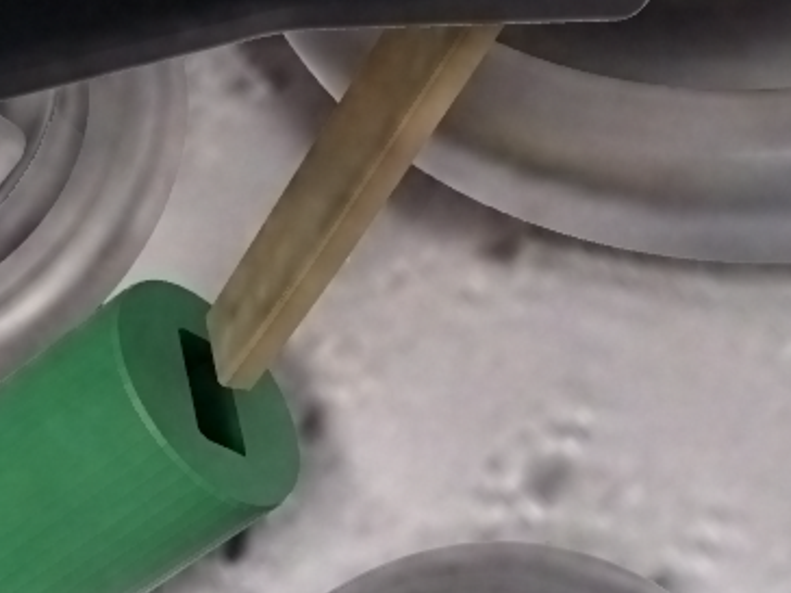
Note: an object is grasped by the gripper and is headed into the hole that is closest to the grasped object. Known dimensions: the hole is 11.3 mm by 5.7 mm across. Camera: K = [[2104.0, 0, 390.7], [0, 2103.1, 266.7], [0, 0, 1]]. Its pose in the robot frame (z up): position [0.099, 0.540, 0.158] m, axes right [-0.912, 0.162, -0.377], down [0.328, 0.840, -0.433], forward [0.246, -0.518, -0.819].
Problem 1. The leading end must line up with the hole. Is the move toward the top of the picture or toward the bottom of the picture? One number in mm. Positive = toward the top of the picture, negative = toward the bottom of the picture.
-1.9
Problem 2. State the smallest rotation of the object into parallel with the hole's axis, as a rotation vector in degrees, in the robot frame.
[2, -23, -2]
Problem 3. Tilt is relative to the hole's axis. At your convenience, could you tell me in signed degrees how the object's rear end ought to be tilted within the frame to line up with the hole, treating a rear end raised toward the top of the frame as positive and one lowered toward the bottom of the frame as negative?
-15°
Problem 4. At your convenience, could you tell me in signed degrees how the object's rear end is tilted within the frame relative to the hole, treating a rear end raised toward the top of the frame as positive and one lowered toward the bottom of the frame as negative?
+15°
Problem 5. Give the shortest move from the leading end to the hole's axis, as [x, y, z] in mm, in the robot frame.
[-0.7, 0.4, -2.4]
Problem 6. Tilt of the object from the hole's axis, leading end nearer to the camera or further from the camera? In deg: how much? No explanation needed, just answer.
further, 17 deg
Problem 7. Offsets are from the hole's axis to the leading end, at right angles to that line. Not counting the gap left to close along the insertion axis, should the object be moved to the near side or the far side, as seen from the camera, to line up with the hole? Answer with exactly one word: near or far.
far
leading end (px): x=227, y=351
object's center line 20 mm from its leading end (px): x=336, y=185
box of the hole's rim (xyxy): [176, 324, 247, 458]
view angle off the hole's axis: 62 deg
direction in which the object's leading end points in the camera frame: [-0.45, 0.64, 0.62]
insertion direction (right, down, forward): [-0.76, 0.53, 0.38]
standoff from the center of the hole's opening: 4.1 mm
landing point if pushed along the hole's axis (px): x=189, y=377
